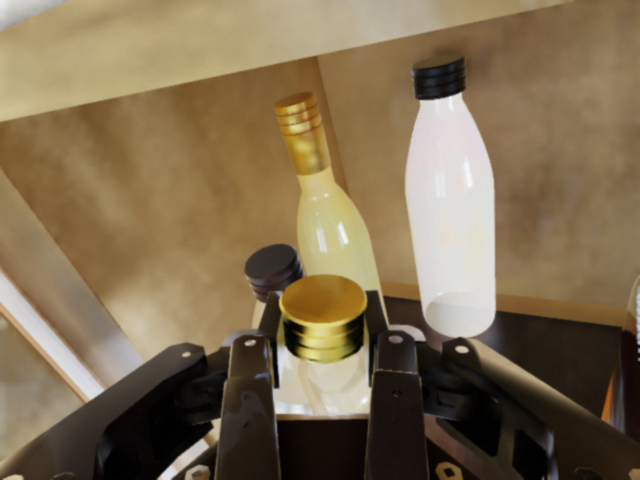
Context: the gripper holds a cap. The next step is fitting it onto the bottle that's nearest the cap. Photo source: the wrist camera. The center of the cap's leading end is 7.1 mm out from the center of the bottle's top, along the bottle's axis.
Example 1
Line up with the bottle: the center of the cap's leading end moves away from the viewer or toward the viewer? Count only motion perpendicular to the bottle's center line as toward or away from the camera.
toward
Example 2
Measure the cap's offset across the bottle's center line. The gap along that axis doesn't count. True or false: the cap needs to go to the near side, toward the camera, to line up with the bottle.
True
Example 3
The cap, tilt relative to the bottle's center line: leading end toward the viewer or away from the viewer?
toward
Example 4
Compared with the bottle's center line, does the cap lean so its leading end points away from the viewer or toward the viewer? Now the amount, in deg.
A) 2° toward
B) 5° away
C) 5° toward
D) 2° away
A
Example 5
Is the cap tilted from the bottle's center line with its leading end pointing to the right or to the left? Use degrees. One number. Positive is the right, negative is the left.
-13
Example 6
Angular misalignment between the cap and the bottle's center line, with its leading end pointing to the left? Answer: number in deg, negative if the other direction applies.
+13
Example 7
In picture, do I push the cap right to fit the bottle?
Yes
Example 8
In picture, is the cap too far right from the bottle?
No
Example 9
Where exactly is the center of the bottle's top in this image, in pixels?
(336, 361)
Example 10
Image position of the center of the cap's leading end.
(324, 333)
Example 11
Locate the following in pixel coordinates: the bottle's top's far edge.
(326, 334)
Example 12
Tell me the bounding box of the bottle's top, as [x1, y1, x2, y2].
[297, 331, 376, 398]
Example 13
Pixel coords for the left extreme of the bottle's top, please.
(298, 376)
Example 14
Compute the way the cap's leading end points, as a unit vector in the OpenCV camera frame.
[0.04, 0.89, 0.46]
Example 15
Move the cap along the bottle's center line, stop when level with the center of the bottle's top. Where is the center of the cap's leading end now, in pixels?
(328, 344)
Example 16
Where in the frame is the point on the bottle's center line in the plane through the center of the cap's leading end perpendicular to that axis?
(332, 350)
